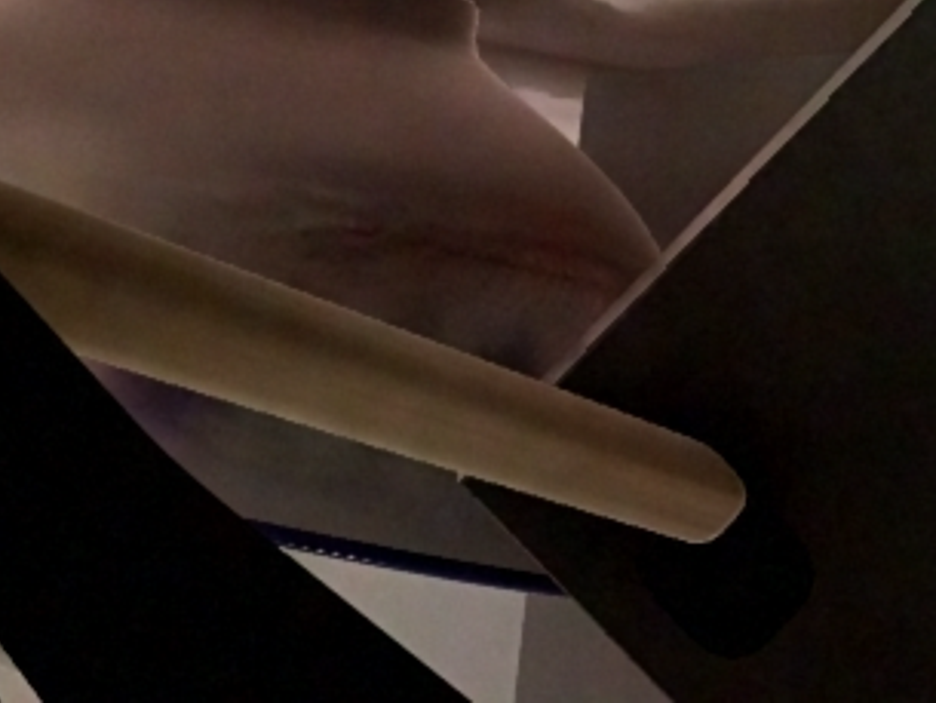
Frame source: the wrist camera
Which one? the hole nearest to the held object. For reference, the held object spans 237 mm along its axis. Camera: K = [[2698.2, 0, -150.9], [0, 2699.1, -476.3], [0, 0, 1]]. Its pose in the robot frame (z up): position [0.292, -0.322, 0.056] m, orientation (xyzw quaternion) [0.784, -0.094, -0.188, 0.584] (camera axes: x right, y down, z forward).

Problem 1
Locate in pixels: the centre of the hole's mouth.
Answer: [725, 567]
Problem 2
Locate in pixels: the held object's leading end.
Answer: [704, 494]
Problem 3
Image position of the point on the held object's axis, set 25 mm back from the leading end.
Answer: [576, 451]
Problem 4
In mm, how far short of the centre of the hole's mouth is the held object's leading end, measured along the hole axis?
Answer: Hard to tell when looking along the axis: about 0 to 6 mm. A side view would settle it.
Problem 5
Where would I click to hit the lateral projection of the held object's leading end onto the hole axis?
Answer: [728, 569]
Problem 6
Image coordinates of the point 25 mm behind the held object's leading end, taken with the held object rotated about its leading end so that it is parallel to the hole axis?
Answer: [735, 512]
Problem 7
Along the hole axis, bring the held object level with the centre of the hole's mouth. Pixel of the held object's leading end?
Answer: [702, 493]
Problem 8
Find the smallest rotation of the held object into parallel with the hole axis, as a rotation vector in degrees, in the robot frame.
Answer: [5, -1, -27]
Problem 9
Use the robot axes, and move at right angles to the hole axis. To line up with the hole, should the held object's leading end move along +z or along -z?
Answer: +z
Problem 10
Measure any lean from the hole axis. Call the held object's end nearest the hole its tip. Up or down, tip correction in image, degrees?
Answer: Up 9°
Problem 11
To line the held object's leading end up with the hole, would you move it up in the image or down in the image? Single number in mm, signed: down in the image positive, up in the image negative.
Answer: 6
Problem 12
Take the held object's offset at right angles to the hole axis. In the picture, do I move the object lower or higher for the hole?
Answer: Move it lower in the picture.
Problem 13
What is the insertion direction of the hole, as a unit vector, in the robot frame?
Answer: [-0.17, -0.99, 0.00]
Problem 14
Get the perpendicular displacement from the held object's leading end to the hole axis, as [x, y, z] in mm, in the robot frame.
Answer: [2.3, -0.4, 5.2]
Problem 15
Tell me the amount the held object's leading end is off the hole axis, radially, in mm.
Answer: 6
